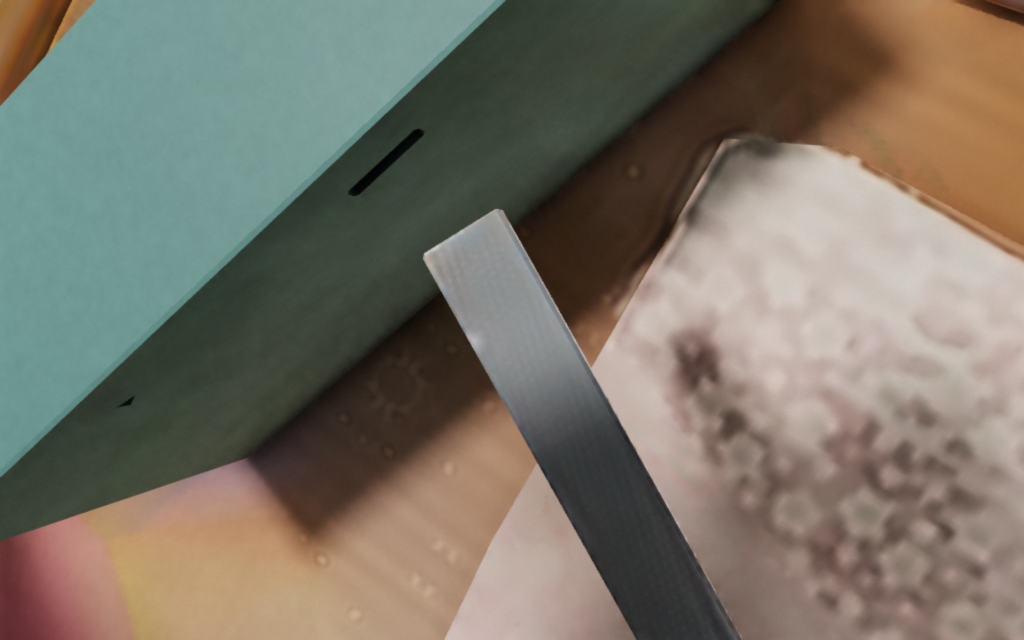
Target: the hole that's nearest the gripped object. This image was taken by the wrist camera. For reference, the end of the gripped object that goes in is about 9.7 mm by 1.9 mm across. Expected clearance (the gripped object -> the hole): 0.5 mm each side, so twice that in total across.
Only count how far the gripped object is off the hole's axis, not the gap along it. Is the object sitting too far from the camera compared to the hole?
No

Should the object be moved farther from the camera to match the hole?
Yes

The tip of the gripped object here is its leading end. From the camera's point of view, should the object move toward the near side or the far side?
Toward the far side.

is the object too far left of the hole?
no

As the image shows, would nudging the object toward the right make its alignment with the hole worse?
Yes

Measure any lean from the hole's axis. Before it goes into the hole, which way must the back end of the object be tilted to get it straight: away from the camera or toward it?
The back end must be tilted 8° toward the camera.

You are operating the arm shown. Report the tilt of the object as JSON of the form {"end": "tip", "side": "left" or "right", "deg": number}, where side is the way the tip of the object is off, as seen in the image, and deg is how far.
{"end": "tip", "side": "right", "deg": 8}

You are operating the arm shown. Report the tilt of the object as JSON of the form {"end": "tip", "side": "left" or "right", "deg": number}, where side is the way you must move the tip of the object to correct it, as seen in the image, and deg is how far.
{"end": "tip", "side": "left", "deg": 8}

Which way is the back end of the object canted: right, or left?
It's canted left.
